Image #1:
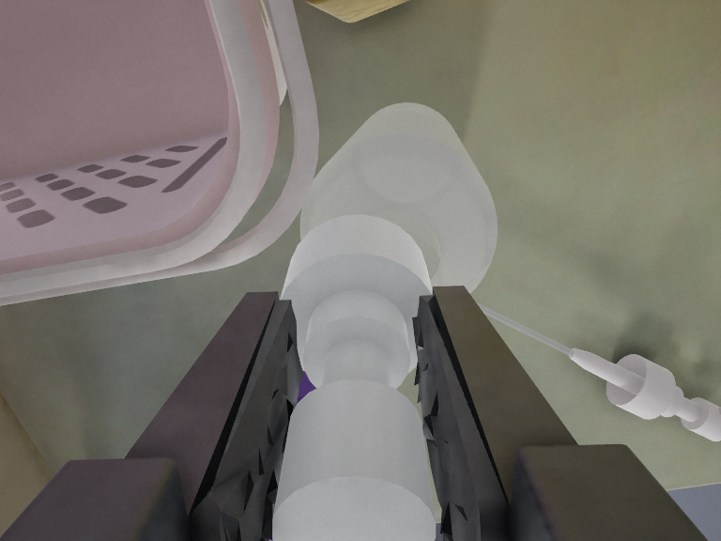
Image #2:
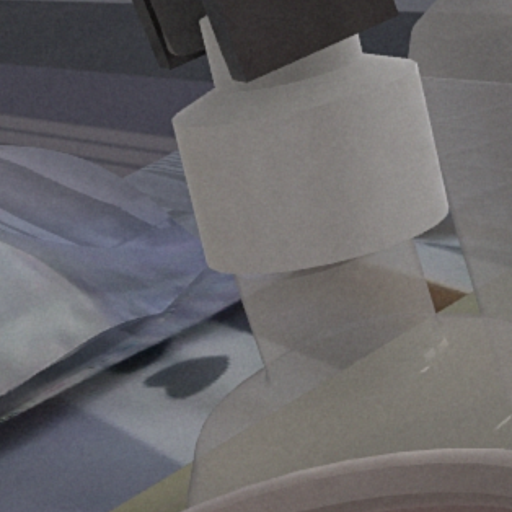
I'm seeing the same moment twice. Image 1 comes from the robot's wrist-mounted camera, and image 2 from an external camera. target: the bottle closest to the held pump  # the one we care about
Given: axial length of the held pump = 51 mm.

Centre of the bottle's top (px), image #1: (394, 253)
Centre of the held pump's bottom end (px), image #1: (358, 277)
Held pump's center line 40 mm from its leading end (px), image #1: (352, 456)
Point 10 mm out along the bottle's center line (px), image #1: (392, 270)
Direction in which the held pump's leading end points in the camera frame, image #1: [0.01, -0.50, 0.87]
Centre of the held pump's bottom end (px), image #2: (327, 238)
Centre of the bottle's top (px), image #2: (353, 352)
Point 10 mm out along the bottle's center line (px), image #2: (326, 268)
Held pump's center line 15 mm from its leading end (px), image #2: (299, 94)
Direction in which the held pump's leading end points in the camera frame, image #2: [0.20, 0.96, 0.18]
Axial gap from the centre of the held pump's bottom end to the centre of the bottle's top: 15 mm
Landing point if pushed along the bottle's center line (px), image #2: (369, 371)
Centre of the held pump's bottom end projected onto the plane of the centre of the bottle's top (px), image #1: (365, 249)
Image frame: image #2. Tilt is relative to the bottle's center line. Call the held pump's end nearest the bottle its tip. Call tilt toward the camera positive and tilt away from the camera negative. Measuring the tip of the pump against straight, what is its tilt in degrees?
+7°
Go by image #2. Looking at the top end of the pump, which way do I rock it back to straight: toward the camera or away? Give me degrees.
Toward the camera, 7°
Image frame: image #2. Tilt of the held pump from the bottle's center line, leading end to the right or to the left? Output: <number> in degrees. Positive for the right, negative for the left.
-7
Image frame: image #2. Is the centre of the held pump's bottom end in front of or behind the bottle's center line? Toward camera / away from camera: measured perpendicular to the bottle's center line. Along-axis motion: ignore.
In front
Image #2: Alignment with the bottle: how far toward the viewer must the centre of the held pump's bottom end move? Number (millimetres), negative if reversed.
-6
